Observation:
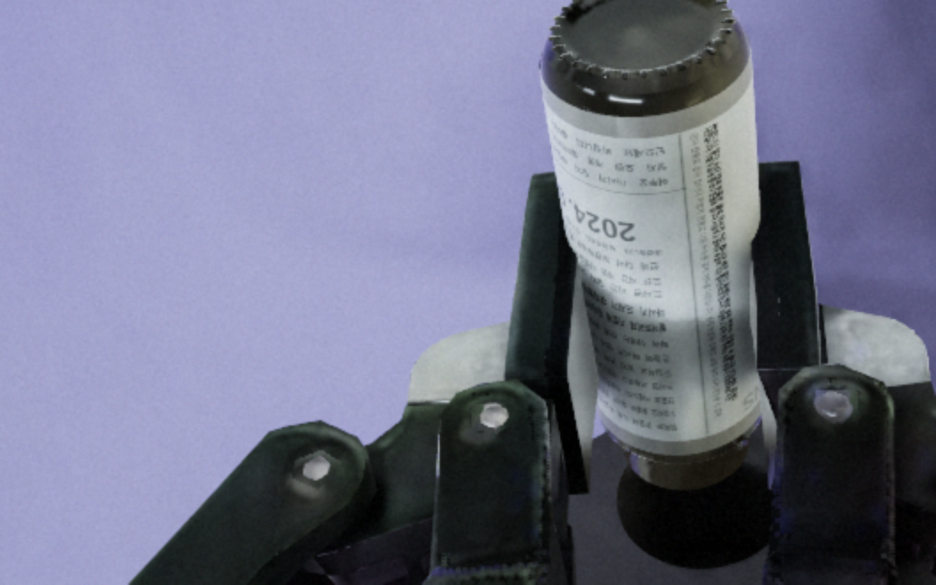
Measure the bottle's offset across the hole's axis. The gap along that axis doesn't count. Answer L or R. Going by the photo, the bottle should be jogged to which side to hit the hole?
R
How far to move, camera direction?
9.4 mm away from the camera.
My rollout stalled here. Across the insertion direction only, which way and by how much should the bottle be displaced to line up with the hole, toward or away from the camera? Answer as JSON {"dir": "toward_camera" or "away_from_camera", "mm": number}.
{"dir": "away_from_camera", "mm": 9.4}
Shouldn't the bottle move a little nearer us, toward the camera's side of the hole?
No
